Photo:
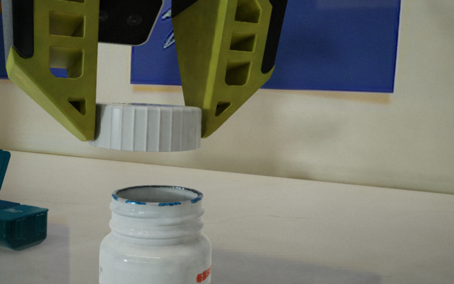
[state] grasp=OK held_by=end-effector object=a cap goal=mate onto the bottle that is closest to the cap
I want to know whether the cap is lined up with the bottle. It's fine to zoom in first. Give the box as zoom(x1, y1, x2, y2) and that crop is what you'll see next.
zoom(30, 40, 240, 250)
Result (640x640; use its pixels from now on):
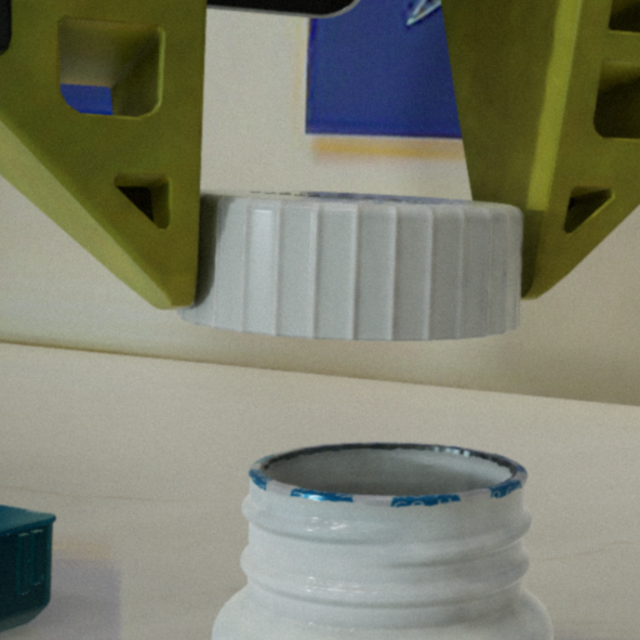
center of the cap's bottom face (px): (351, 319)
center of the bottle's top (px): (390, 466)
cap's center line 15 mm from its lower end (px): (355, 199)
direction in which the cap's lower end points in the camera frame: [-0.05, 0.99, 0.10]
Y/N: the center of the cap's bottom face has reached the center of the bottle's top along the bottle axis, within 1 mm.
no
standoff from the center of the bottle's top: 19 mm
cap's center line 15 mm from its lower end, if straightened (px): (354, 199)
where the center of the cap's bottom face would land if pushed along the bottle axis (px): (348, 469)
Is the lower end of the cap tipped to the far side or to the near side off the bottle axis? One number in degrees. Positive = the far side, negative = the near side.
+1
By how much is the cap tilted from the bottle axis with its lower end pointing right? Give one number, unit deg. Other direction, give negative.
-1
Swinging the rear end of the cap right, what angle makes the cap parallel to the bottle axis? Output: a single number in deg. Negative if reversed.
-1
